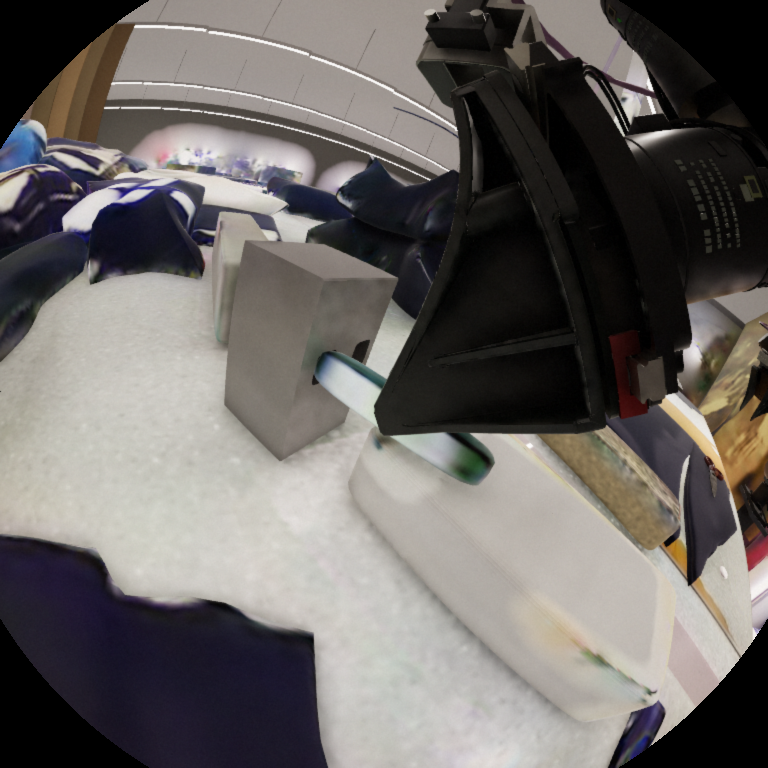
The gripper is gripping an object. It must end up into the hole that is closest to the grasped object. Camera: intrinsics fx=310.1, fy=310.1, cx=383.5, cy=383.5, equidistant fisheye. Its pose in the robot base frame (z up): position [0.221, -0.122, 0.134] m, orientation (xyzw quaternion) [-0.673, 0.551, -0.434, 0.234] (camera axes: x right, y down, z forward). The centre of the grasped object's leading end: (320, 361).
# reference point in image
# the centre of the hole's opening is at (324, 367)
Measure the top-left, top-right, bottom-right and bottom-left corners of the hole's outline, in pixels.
(318, 354), (338, 348), (329, 379), (310, 386)
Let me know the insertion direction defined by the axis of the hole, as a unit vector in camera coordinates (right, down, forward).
[-0.79, -0.53, 0.32]
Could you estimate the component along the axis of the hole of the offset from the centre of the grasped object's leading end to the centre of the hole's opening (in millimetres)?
1.3 mm
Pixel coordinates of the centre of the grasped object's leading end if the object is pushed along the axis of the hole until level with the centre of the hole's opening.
(319, 359)
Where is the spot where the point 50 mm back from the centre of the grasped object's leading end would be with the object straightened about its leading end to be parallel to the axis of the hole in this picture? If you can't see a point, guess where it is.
(413, 425)
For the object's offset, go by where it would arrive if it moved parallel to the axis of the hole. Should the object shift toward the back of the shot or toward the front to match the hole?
Toward the back
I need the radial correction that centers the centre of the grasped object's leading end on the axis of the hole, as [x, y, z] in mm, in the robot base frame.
[4.8, -3.1, -6.2]
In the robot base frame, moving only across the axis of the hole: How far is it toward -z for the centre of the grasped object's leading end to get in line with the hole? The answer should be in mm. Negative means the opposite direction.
6.2
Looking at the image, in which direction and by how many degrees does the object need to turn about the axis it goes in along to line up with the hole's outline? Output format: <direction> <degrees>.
counterclockwise 16
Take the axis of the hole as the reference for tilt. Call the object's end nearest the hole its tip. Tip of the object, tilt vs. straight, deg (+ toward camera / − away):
2°
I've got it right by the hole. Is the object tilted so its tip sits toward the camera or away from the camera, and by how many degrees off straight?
Tip toward the camera, 2°
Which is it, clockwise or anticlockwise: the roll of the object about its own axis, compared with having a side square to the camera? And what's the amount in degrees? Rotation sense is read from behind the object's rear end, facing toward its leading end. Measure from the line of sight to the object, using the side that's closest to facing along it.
anticlockwise, 19°
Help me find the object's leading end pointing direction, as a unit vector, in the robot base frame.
[0.52, 0.86, 0.01]
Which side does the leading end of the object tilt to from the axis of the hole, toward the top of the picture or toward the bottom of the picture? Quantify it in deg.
down, 1°
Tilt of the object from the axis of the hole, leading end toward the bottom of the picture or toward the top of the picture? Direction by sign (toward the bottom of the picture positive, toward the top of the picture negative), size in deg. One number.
1
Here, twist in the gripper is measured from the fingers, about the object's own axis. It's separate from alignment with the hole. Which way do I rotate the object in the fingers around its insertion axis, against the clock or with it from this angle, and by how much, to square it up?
Against the clock, 11°
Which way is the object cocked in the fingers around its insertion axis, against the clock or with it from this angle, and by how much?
With the clock, 11°
